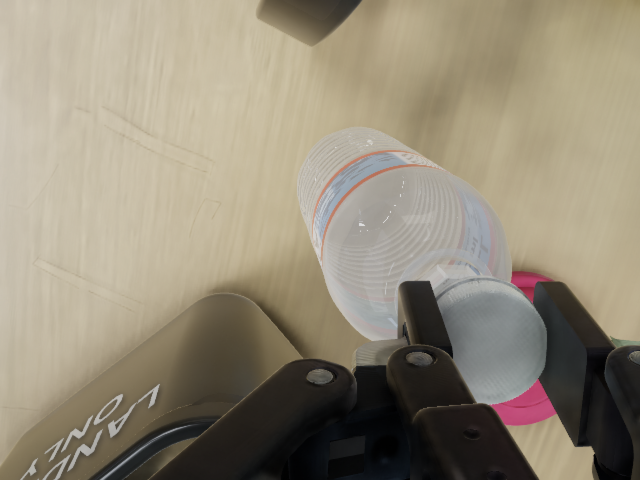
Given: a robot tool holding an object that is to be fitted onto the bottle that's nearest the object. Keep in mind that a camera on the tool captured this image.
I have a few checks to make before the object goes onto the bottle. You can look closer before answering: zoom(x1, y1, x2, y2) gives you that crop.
zoom(330, 170, 570, 410)
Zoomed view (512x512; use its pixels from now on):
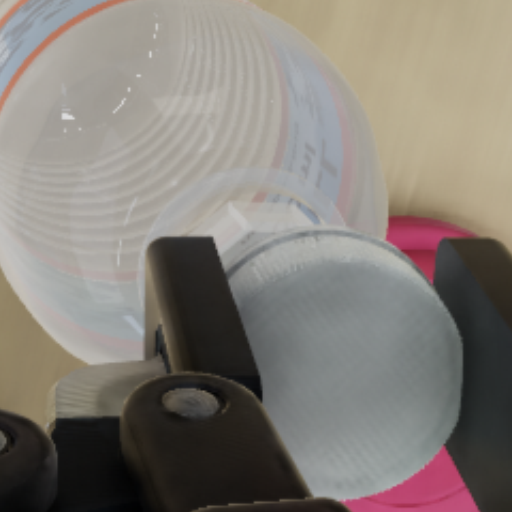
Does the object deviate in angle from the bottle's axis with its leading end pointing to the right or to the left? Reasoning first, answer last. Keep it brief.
Leading end at (317, 346)
10 mm back along its center line: (334, 375)
If it were straight, that would be at (347, 382)
The difference has a component of 12.4 px to the left
At about 8.97 px/mm, that's 12.4 / 8.97 = 1.4 mm
Its back end leans asin(1.4 / 10) = 8° that way, so its leading end points to the right
=> right
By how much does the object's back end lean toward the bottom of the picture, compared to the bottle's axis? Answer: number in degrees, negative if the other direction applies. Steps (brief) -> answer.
Leading end at (317, 346)
10 mm back along its center line: (334, 375)
If it were straight, that would be at (347, 382)
The difference has a component of 7.0 px toward the top of the picture
At about 8.53 px/mm, that's 7.0 / 8.53 = 0.8 mm
Its back end leans asin(0.8 / 10) = 5° that way, so its leading end points toward the bottom of the picture
=> -5
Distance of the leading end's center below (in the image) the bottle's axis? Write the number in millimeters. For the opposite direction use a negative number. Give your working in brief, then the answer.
Leading end at (317, 346), bottle at (269, 301)
Gap along the axis ≈ 26.2 mm
Pushed straight on, it lands at (252, 267)
Its miss has a component of 34.6 px toward the top of the picture
Scale that way ≈ 7.1 px/mm
Offset = 34.6 / 7.1 = 4.9 mm
=> -4.9
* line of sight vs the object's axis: 21 degrees
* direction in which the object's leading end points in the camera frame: [0.03, -0.19, 0.98]
